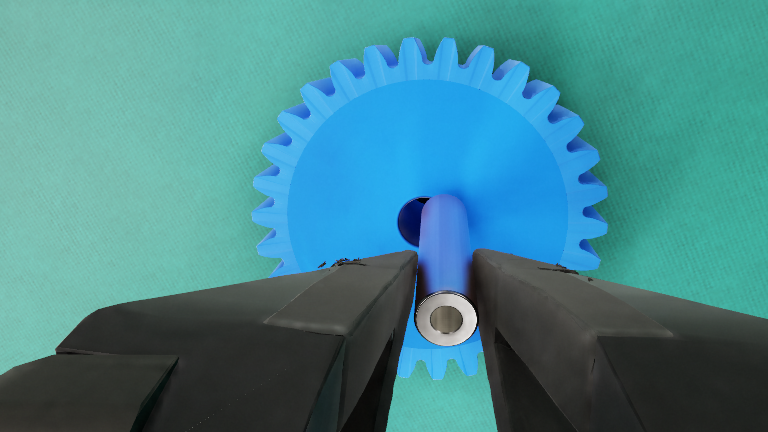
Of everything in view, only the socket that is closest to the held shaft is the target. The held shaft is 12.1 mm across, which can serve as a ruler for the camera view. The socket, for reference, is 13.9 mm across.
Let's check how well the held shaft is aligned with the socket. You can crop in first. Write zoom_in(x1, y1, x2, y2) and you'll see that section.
zoom_in(360, 140, 530, 310)
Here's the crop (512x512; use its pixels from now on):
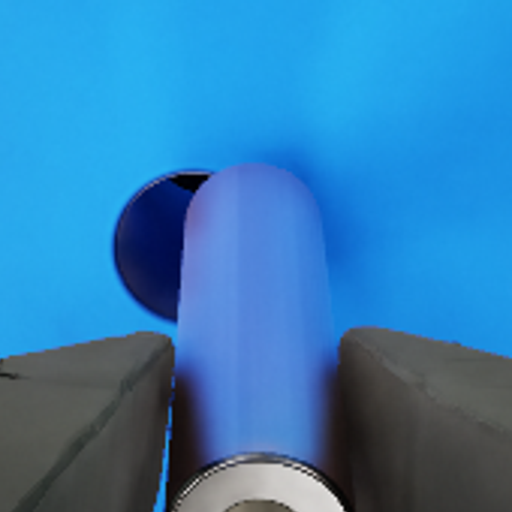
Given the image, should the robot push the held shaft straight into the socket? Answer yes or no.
No. Swing the held shaft's back end 6° closer to the camera, pivoting on its leading end. Shift the held shaft 5 mm left and 3 mm farther from the camera. Then guide it straight in.
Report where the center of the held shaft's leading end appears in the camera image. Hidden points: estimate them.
(253, 225)
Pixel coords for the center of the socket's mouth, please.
(193, 249)
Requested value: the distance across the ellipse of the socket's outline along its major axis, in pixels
153
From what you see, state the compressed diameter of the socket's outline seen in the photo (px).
146
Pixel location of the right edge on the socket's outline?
(270, 256)
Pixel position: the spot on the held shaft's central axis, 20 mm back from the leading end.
(255, 318)
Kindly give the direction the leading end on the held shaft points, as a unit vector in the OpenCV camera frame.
[0.09, -0.37, 0.93]
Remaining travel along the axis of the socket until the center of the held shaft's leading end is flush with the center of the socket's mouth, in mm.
2 mm
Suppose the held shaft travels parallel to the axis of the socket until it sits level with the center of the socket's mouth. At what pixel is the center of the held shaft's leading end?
(253, 220)
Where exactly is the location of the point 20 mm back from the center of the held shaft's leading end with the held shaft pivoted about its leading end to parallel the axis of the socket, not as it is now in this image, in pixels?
(250, 294)
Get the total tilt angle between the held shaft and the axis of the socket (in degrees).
6
